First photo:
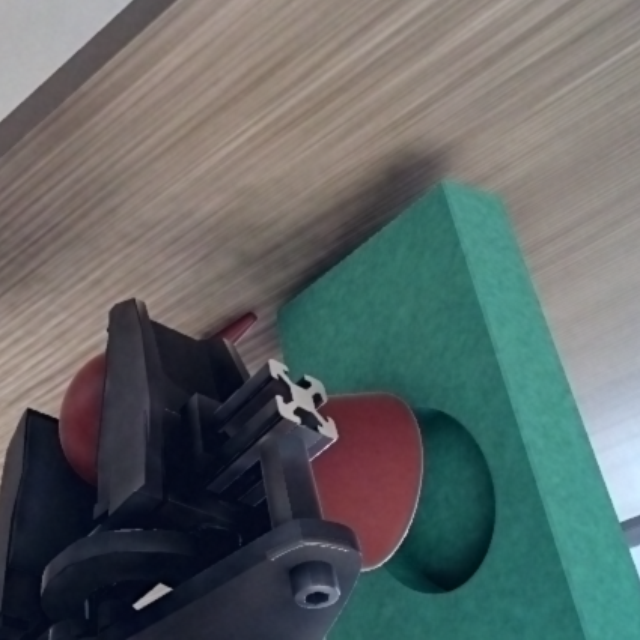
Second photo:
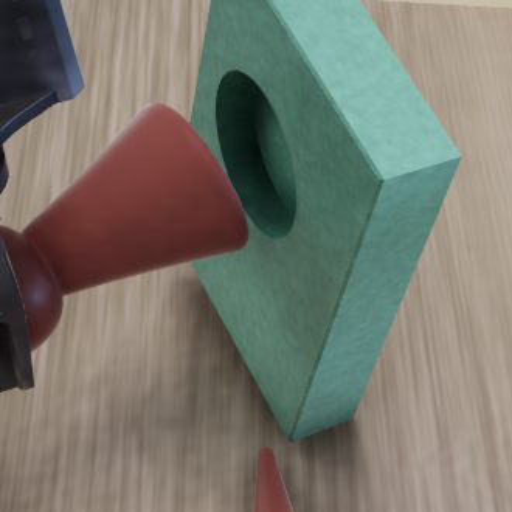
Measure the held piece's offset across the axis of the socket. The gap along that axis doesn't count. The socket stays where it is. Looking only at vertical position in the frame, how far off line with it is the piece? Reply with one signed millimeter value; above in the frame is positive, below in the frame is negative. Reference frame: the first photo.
+2.5 mm
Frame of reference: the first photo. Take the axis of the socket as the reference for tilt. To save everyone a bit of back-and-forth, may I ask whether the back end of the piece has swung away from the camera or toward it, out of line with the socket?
Away
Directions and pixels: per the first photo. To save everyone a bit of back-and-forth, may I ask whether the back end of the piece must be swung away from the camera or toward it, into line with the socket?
Toward
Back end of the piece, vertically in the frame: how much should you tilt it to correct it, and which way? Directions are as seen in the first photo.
9°, down
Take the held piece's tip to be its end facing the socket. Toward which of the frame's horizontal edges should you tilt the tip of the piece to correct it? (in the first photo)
Toward the top edge
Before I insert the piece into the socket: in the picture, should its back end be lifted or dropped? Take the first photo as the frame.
Dropped
